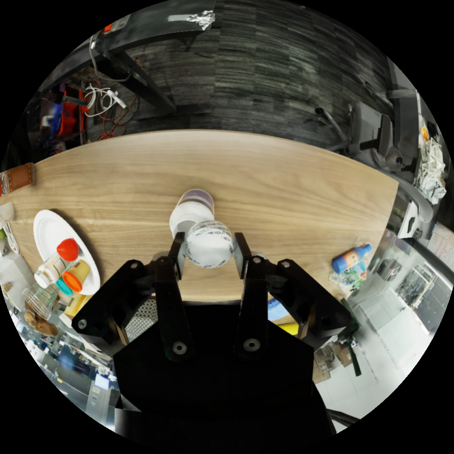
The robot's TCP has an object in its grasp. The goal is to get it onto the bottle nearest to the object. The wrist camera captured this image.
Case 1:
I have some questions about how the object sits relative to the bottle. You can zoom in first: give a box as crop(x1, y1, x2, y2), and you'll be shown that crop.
crop(140, 170, 280, 310)
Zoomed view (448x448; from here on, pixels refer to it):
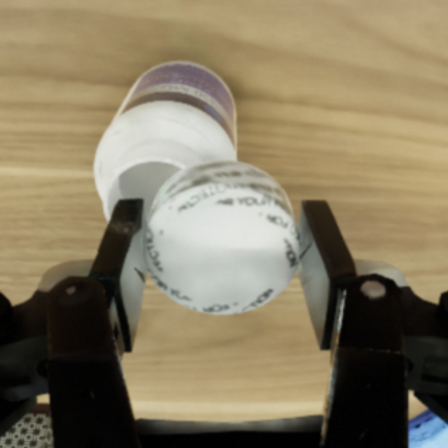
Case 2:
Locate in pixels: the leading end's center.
(221, 221)
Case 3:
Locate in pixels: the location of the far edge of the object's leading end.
(213, 278)
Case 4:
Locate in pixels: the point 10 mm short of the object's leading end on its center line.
(222, 241)
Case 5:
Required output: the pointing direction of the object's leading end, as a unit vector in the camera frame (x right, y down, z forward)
[-0.10, -0.45, 0.89]
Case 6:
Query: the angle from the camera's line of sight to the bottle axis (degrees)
30
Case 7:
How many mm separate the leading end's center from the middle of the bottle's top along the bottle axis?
3 mm
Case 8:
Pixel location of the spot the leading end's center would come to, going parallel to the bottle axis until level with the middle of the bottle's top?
(221, 216)
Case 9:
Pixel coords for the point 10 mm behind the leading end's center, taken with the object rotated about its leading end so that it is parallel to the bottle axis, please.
(221, 241)
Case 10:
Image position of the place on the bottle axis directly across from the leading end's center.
(156, 213)
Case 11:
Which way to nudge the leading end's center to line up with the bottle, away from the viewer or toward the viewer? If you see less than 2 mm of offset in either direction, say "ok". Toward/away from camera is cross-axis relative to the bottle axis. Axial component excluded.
ok
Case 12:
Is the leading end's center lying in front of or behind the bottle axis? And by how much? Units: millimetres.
0 mm
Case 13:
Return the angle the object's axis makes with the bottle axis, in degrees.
1
